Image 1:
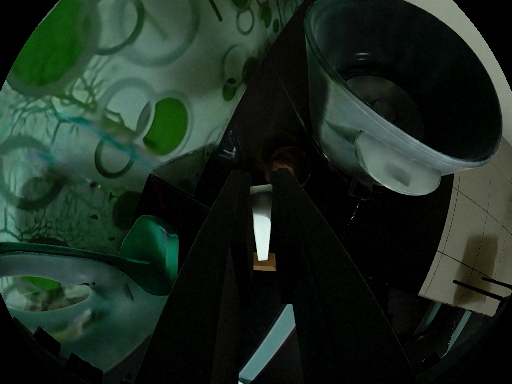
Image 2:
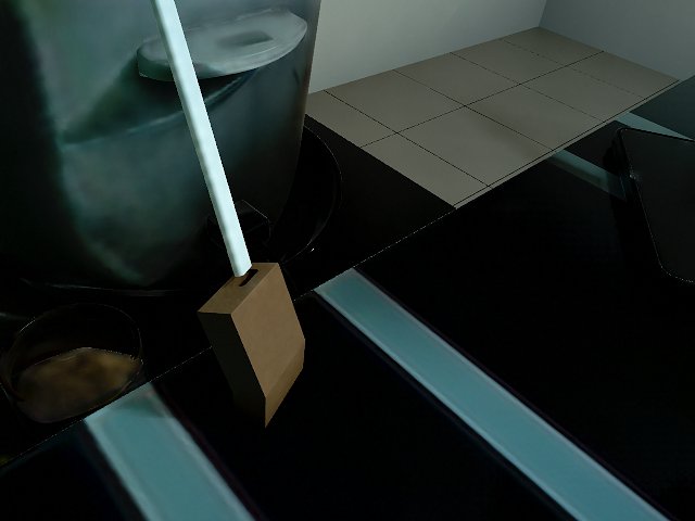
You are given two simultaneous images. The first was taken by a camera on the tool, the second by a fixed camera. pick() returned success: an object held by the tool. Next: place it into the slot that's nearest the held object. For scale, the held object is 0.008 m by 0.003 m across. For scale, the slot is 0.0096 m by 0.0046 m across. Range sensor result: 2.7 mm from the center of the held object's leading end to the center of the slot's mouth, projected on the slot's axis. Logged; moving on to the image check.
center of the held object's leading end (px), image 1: [262, 258]
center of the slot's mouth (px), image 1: [263, 258]
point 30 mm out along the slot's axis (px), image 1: [258, 250]
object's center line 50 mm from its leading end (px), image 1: [262, 241]
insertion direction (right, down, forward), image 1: [0.16, 0.51, 0.84]
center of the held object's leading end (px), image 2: [243, 270]
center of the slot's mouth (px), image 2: [245, 277]
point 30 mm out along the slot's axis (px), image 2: [210, 186]
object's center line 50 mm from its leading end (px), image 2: [192, 100]
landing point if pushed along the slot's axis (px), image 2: [246, 278]
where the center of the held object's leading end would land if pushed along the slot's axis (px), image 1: [263, 259]

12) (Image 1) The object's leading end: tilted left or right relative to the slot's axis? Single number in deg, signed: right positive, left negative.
-7

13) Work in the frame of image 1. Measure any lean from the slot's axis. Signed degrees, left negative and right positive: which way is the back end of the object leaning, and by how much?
+7°

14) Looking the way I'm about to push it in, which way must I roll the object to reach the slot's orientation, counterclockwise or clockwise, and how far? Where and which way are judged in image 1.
Clockwise, 13°.

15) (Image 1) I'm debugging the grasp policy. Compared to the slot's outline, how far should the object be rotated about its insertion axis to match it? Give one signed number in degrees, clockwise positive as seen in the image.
13°

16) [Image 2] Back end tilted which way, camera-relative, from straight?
Away from the camera.
